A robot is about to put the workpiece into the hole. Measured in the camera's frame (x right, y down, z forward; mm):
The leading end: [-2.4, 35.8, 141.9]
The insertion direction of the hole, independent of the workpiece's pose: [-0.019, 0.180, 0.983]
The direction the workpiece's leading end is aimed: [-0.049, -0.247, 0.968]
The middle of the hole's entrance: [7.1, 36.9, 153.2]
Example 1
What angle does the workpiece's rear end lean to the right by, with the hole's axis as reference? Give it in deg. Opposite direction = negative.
1.8
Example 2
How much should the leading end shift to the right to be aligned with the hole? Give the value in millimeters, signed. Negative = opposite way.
10
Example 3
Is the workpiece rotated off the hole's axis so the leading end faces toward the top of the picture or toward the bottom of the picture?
up
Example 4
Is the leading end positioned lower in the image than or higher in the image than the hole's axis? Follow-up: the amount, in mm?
1 mm lower
